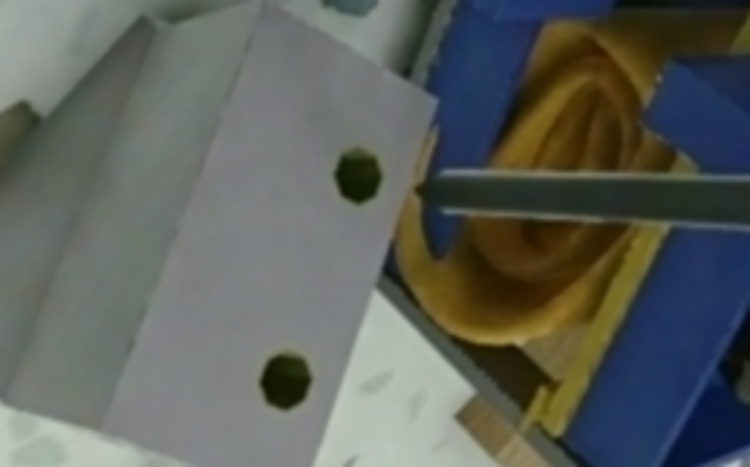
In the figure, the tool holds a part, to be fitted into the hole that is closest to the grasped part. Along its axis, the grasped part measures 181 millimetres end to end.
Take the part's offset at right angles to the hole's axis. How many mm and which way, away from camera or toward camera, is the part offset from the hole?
3 mm away from the camera.
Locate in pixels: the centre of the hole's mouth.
(358, 175)
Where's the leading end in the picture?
(417, 190)
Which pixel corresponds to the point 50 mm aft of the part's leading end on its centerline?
(646, 199)
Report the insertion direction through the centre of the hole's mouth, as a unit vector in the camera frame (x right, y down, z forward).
[-0.60, 0.05, 0.80]
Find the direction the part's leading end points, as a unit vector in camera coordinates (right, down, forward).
[-0.62, 0.00, 0.79]
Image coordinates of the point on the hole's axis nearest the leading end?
(402, 172)
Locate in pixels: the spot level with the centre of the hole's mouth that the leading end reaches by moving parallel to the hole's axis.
(374, 192)
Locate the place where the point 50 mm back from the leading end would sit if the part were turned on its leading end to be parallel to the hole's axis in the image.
(638, 178)
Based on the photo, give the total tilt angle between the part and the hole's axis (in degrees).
4°
